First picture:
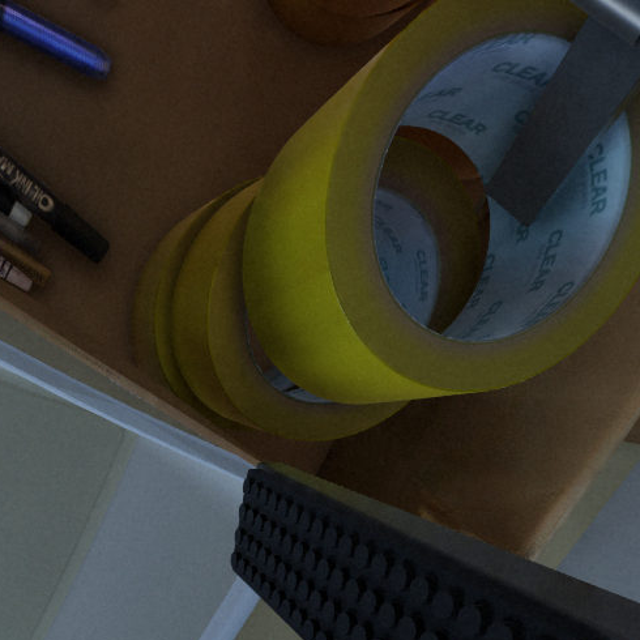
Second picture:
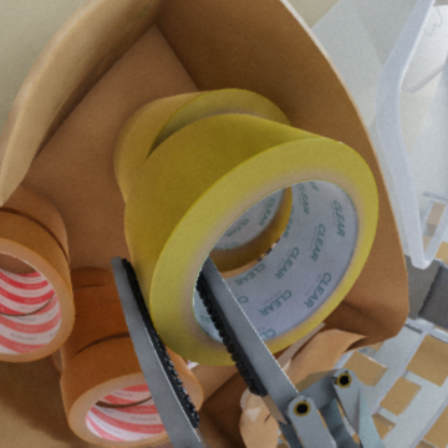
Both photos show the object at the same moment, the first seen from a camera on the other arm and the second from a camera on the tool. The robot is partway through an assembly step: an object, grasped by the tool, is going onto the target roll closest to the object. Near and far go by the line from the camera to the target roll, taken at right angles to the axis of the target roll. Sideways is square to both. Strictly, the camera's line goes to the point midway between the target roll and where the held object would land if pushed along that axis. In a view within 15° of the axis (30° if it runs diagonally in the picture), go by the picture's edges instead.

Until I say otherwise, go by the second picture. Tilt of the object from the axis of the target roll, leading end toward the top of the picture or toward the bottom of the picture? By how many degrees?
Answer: Up, 9.1°
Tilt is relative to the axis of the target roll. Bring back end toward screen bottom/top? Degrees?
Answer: Toward screen top, 9.1°
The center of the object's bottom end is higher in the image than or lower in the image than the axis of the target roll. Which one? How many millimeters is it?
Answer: Lower, 17.6 mm
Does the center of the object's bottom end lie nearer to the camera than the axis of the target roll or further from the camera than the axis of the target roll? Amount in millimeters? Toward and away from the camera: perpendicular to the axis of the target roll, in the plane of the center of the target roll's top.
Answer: Nearer, 4.2 mm
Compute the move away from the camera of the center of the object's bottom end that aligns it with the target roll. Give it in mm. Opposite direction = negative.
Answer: 4.2
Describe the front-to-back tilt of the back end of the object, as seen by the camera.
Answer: Leaning toward the camera
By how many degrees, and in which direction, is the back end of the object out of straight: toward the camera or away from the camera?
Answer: 1.5°, toward the camera
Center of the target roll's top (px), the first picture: (341,301)
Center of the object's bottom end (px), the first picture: (379,254)
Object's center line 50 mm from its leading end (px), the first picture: (476,209)
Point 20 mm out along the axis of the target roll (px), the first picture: (367,299)
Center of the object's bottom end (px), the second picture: (226,215)
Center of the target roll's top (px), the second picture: (235,186)
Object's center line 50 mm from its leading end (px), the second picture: (275,262)
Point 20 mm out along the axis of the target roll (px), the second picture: (254,194)
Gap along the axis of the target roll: 10.5 mm
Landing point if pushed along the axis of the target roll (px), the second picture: (217,210)
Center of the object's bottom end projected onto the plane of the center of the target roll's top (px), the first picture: (365,257)
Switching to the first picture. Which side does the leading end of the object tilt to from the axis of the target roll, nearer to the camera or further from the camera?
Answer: Nearer
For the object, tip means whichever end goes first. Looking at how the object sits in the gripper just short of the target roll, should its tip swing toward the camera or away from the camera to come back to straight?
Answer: Its tip should swing 3.9° away from the camera.
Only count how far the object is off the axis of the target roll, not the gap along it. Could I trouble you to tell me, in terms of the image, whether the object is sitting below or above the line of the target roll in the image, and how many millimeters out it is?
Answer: Above, 15.8 mm
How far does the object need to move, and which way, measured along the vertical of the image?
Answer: 15.8 mm toward the bottom
